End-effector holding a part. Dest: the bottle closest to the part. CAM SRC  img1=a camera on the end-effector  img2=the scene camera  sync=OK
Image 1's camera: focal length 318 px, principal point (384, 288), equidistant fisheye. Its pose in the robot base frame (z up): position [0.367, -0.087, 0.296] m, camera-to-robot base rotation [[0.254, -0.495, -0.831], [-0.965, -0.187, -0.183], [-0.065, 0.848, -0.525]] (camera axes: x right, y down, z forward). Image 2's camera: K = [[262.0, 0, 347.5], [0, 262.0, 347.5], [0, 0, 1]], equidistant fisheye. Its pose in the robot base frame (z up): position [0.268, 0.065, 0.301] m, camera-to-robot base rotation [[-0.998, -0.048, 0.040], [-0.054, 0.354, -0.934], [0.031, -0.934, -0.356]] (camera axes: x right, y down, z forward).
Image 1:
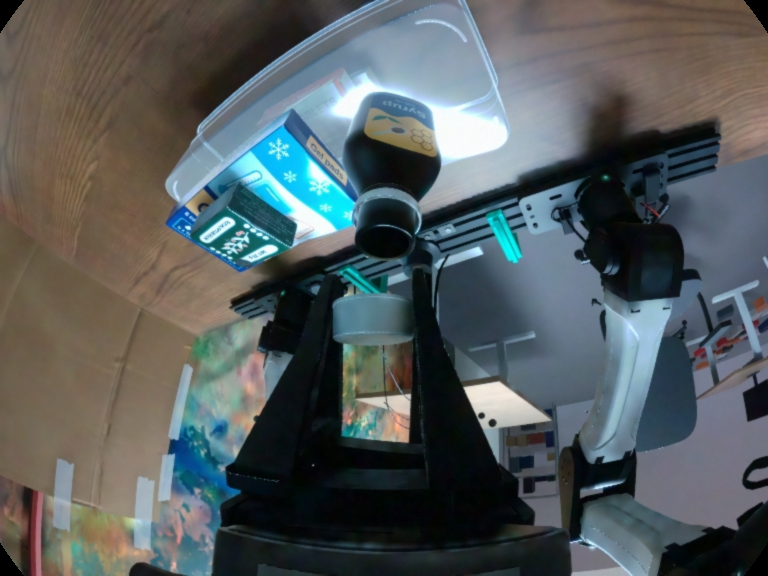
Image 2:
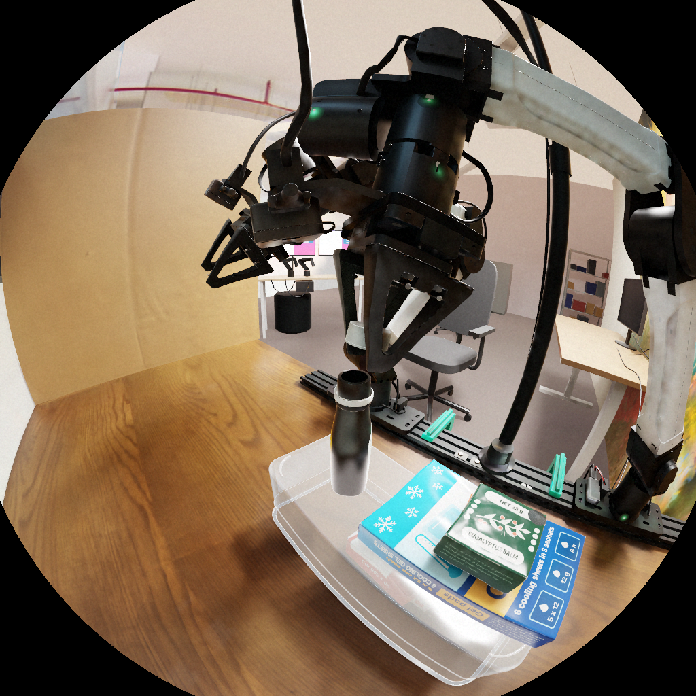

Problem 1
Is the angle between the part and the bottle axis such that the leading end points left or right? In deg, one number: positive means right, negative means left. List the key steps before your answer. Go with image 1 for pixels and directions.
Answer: Leading end at (372, 304)
10 mm back along its center line: (373, 330)
If it were straight, that would be at (370, 328)
The difference has a component of 2.8 px right
At about 2.71 px/mm, that's 2.8 / 2.71 = 1.0 mm
Its rear end leans asin(1.0 / 10) = 6° that way, so its leading end points left
Answer: -6

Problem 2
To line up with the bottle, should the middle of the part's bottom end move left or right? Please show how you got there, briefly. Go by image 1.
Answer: Leading end at (372, 304), bottle at (384, 243)
Gap along the axis ≈ 24.8 mm
Pushed straight on, it lands at (377, 253)
Its miss has a component of 5.9 px left
Scale that way ≈ 2.41 px/mm
Offset = 5.9 / 2.41 = 2.4 mm
Answer: right

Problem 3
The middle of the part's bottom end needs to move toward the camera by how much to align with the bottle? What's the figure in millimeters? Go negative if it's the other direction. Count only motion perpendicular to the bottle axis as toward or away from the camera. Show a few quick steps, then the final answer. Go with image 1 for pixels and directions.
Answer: Image 1: leading end at (372, 304), bottle at (384, 243)
Image 2: leading end at (366, 345), bottle at (354, 376)
Let g be the gap along the axis, d the offset away from image 1's camera, and s the offset to the right in image 1
s ≈ -2.5 mm
In image 1 it looks 23.5 mm out along the axis: 0.77 g + 0.64 d + 0.01 s = 23.5
In image 2 it looks 7.2 mm across the axis (right is positive): 0.98 d - 0.18 s = 7.2
Solving: g = 24.8 mm, d = 6.9 mm
Answer: +6.9

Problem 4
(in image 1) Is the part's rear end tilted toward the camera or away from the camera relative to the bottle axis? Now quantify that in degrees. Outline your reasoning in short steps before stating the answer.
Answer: If it were straight, the part would be seen about 61° from end-on
It's seen about 75° from end-on
Its rear end leans 75 - 61 = 14° away from the camera, so its leading end points toward the camera
Answer: 14° away
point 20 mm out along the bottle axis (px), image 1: (381, 284)
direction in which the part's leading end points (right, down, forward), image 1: [-0.02, -0.95, 0.31]
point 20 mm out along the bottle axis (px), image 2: (355, 350)
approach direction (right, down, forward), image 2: [-0.03, 0.93, 0.36]
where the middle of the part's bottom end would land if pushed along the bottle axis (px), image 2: (364, 377)
